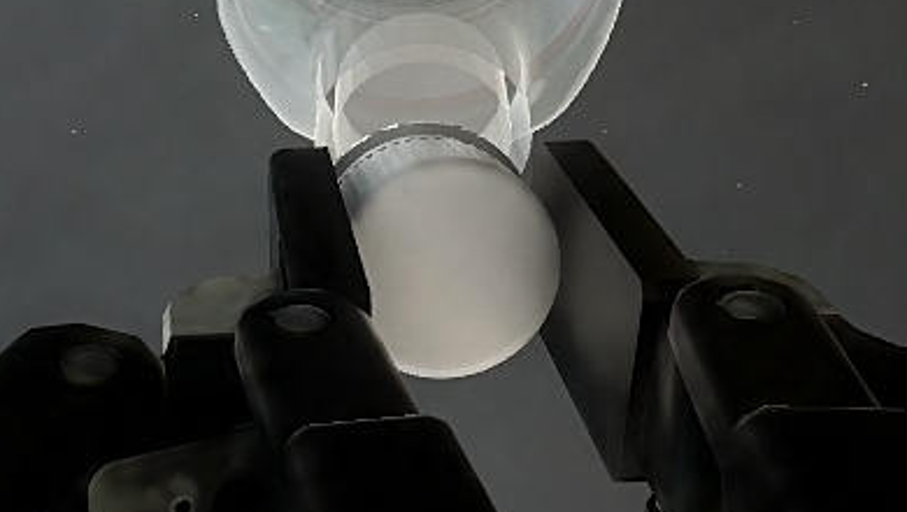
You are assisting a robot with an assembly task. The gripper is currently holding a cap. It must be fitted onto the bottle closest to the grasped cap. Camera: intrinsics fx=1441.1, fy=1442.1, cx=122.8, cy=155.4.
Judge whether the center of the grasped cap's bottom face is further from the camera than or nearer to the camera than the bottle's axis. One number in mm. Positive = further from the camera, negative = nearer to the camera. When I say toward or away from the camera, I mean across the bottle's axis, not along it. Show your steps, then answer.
Leading end at (419, 232), bottle at (421, 139)
Gap along the axis ≈ 13.7 mm
Pushed straight on, it lands at (417, 172)
Its miss has a component of 32.9 px further from the camera
Scale that way ≈ 6.72 px/mm
Offset = 32.9 / 6.72 = 4.9 mm
Answer: 4.9
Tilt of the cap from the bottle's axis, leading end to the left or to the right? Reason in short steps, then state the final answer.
Leading end at (419, 232)
10 mm back along its center line: (435, 255)
If it were straight, that would be at (420, 281)
The difference has a component of 15.8 px to the right
At about 8.97 px/mm, that's 15.8 / 8.97 = 1.8 mm
Its rear end leans asin(1.8 / 10) = 10° that way, so its leading end points to the left
Answer: Left
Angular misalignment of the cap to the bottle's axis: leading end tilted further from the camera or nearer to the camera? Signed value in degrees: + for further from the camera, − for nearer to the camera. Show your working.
Leading end at (419, 232)
10 mm back along its center line: (435, 255)
If it were straight, that would be at (420, 281)
The difference has a component of 22.2 px nearer to the camera
At about 7.16 px/mm, that's 22.2 / 7.16 = 3.1 mm
Its rear end leans asin(3.1 / 10) = 18° that way, so its leading end points further from the camera
Answer: 18
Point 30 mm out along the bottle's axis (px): (427, 279)
